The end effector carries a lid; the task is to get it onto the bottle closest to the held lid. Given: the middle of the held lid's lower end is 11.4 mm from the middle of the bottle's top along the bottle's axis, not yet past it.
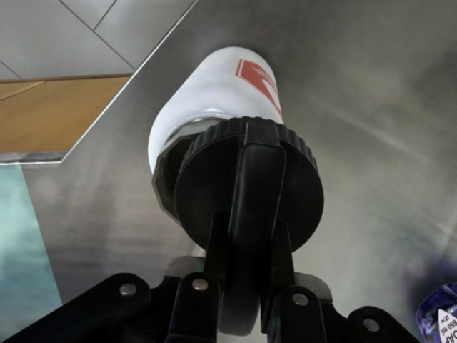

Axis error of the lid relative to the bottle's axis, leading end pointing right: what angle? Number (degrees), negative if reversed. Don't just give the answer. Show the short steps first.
Leading end at [249, 182]
50 mm back along its center line: [247, 240]
If it were straight, that would be at [245, 238]
The difference has a component of 1.7 px right
At about 2.6 px/mm, that's 1.7 / 2.6 = 0.7 mm
Its back end leans asin(0.7 / 50) = 1° that way, so its leading end points left
So: -1
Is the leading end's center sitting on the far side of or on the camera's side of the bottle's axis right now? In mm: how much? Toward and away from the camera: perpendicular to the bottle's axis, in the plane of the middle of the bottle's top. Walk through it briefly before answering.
Leading end at [249, 182], bottle at [208, 185]
Gap along the axis ≈ 11.4 mm
Pushed straight on, it lands at [249, 172]
Its miss has a component of 19.7 px towards the camera
Scale that way ≈ 1.69 px/mm
Offset = 19.7 / 1.69 = 11.7 mm
So: camera's side, 11.7 mm
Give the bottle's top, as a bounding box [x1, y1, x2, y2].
[152, 131, 266, 234]
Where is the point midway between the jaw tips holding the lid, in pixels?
[246, 238]
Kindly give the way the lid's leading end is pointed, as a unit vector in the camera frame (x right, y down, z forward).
[0.06, -0.43, 0.90]
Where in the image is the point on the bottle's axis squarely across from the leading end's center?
[206, 195]
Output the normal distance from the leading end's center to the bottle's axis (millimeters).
23.4 mm
